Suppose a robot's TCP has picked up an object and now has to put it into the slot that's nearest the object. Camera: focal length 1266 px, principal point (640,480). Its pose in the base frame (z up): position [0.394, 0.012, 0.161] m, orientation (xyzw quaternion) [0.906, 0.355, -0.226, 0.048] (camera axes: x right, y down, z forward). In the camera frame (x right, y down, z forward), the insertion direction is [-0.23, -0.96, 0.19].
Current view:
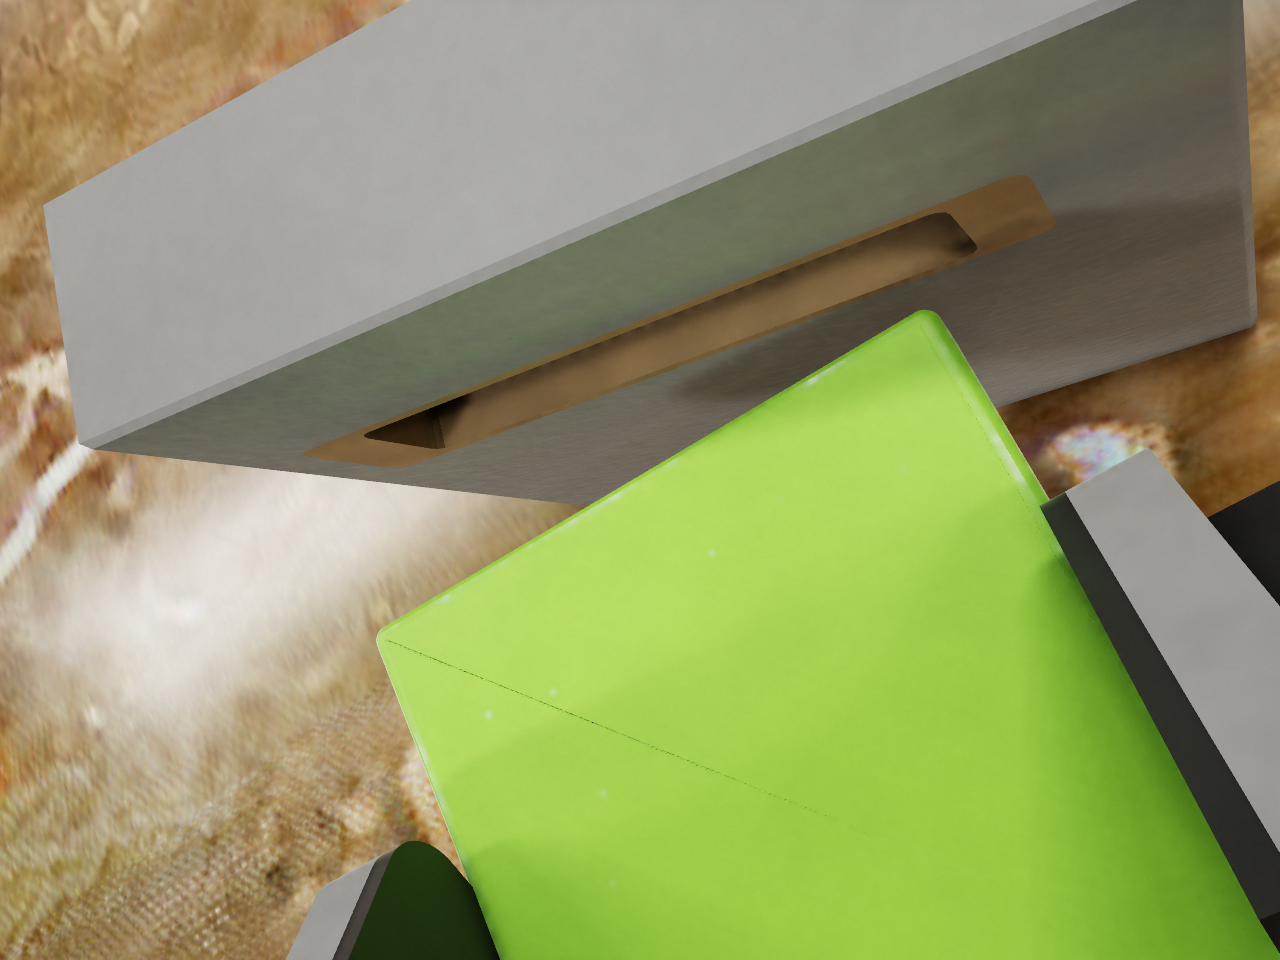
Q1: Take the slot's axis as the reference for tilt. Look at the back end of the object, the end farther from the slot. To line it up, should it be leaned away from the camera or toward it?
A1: Away
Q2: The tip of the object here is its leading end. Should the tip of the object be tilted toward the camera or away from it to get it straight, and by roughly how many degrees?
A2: Toward the camera, 8°
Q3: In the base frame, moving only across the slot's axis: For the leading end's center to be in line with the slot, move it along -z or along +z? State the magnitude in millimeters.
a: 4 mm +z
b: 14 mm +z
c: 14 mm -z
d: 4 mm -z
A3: d
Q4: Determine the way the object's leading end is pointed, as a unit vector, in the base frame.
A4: [-0.95, 0.31, -0.05]
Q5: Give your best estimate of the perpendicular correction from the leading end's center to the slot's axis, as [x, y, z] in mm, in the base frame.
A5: [0.5, 0.8, -4.2]
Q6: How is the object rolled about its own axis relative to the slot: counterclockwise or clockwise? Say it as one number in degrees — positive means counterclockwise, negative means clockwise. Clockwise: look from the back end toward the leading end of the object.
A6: -5
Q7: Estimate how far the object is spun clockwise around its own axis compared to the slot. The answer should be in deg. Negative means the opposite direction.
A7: 5
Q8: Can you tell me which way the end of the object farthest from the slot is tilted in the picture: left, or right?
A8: Right
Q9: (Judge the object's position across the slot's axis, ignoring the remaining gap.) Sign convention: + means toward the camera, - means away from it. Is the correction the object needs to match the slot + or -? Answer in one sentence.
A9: The correction is -.
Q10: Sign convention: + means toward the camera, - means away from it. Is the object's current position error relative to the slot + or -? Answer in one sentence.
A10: The error is +.
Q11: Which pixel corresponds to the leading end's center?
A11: (652,487)
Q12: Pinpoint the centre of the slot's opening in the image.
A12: (653,348)
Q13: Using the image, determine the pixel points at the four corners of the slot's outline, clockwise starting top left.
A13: (356,436), (945,208), (981,250), (441,450)
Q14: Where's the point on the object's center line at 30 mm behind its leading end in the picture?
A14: (833,871)
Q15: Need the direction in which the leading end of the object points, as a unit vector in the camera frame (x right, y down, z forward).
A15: [-0.40, -0.86, 0.32]
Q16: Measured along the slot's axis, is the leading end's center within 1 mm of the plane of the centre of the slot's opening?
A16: no
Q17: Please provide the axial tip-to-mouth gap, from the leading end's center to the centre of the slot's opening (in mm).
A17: 12 mm
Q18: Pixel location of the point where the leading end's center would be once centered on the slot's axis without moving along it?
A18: (687,487)
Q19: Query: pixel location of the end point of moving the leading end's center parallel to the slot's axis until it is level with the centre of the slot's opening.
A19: (618,343)
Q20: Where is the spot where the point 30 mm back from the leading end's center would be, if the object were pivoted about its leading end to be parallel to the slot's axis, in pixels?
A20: (750,895)
